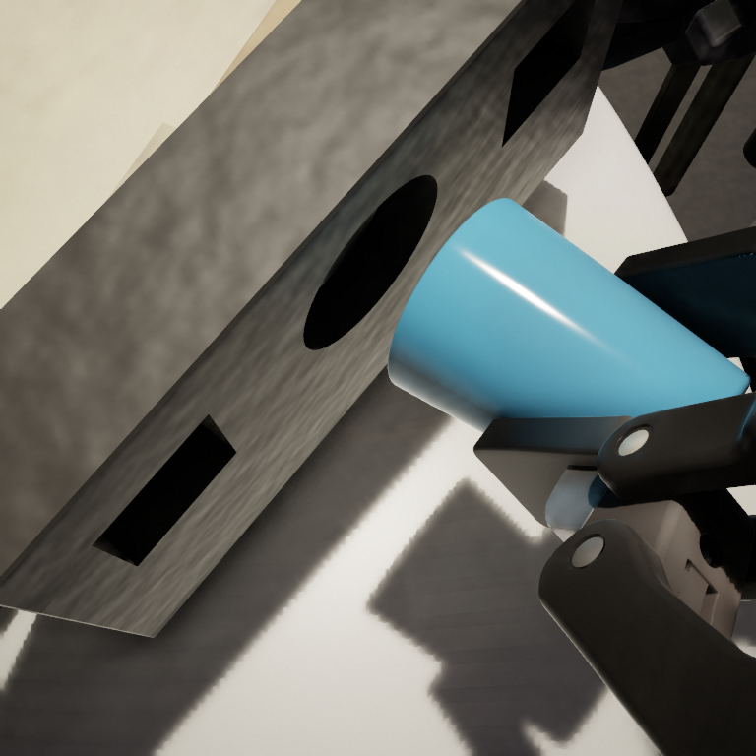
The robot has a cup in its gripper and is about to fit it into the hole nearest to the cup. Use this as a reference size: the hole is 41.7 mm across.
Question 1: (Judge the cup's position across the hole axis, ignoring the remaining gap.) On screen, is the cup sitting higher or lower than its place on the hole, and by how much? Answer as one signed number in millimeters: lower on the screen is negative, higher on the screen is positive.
+4.8 mm
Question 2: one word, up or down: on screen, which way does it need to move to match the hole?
down
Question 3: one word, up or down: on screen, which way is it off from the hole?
up
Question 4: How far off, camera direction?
5.1 mm too close to the camera.
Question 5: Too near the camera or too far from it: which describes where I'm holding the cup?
Too near the camera.
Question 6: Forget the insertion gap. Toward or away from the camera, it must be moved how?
Away from the camera
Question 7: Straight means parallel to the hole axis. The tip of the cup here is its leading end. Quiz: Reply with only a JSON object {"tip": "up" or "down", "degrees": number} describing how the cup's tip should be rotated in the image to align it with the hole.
{"tip": "up", "degrees": 4}
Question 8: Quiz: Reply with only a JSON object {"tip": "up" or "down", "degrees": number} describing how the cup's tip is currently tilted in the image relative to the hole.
{"tip": "down", "degrees": 4}
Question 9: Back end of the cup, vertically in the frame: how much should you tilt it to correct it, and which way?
4°, down
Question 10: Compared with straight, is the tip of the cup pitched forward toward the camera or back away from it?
The tip is pitched back away from the camera.
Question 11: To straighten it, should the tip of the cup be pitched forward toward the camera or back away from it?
The tip should be pitched forward toward the camera.
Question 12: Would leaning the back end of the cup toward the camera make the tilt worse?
Yes
